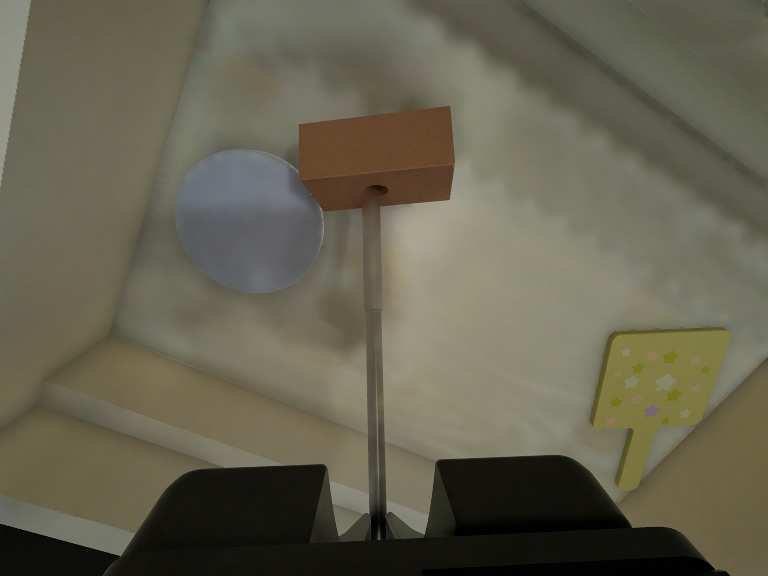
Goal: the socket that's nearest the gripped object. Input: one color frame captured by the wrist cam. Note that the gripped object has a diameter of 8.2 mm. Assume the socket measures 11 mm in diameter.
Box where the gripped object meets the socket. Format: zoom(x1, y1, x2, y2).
zoom(320, 160, 430, 270)
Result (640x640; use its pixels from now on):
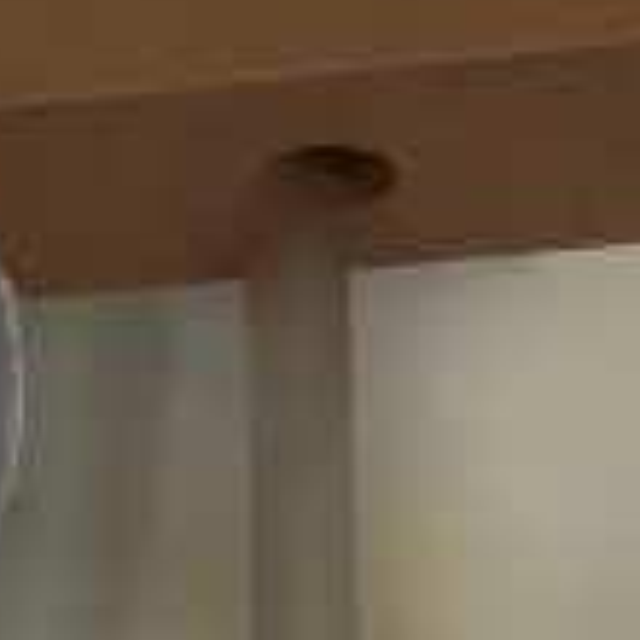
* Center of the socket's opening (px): (324, 179)
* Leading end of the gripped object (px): (297, 250)
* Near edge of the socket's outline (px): (324, 145)
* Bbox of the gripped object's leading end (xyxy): [244, 227, 349, 271]
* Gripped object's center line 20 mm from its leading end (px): (302, 493)
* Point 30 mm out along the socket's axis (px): (340, 560)
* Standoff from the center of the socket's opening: 3 mm
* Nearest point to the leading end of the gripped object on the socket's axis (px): (326, 216)
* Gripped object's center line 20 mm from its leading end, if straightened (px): (306, 493)

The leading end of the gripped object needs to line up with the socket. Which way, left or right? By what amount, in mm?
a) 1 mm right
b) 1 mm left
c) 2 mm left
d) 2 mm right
d

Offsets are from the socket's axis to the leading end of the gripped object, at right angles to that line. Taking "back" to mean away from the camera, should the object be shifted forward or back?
forward

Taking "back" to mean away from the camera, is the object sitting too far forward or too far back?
too far back
